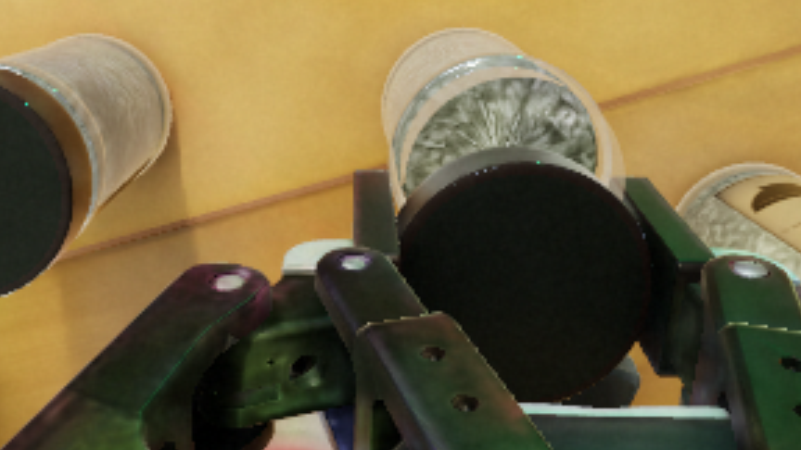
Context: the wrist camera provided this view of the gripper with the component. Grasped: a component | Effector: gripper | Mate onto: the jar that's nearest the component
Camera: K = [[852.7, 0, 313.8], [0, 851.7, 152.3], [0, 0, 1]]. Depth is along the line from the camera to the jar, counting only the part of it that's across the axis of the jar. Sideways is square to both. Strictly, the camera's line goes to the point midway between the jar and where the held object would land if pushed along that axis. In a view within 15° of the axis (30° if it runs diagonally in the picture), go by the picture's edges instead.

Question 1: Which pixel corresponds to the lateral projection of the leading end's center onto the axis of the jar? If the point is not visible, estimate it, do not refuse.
(515,187)
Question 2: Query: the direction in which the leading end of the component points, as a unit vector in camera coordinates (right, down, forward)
[0.04, -0.23, 0.97]
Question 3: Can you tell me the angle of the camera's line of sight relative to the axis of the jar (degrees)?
16.4
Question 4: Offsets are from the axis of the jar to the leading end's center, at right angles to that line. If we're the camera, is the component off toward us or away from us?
away from us
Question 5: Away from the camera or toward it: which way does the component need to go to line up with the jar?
toward
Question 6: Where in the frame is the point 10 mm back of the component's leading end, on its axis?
(517,284)
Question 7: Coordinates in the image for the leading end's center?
(507,264)
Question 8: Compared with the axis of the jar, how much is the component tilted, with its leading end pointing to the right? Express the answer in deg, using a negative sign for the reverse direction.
-0.3
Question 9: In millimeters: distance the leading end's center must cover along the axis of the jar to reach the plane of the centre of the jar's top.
16 mm
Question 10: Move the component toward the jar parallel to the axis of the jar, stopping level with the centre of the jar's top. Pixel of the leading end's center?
(493,236)
